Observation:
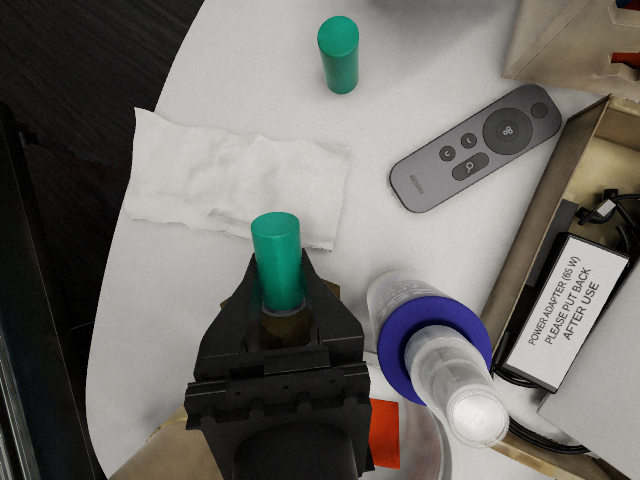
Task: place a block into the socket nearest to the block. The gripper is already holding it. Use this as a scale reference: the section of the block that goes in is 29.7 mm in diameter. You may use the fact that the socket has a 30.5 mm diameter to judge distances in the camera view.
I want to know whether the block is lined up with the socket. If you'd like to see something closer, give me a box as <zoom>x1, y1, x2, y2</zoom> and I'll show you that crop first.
<zoom>190, 200, 370, 380</zoom>
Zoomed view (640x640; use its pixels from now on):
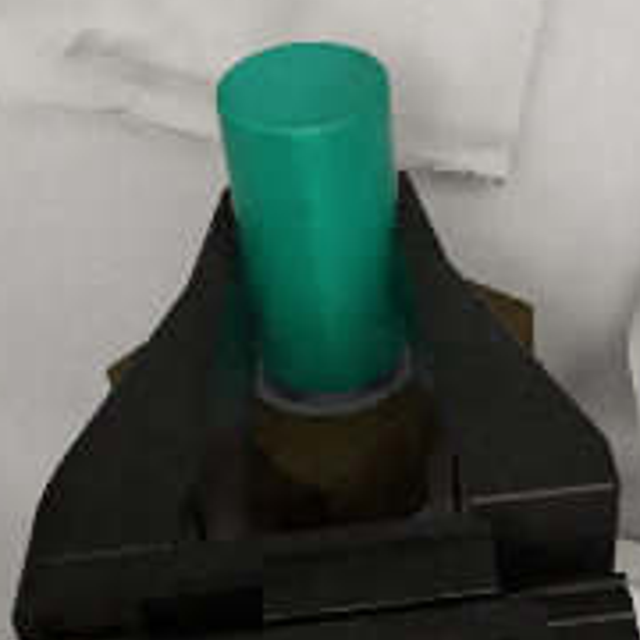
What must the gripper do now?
Swing the block's back end 5° away from the viewer, pivoting on its leading end. Then push it straight in.
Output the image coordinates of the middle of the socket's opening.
(334, 354)
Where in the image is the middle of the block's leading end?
(332, 340)
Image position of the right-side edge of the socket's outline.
(409, 341)
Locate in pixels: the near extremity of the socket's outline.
(341, 404)
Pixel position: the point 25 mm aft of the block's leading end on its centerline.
(320, 242)
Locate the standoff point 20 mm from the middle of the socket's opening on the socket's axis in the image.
(322, 272)
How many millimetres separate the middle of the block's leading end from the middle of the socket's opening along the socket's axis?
4 mm
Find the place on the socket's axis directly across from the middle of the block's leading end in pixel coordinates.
(332, 339)
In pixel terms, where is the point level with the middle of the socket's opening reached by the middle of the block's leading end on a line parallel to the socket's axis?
(335, 355)
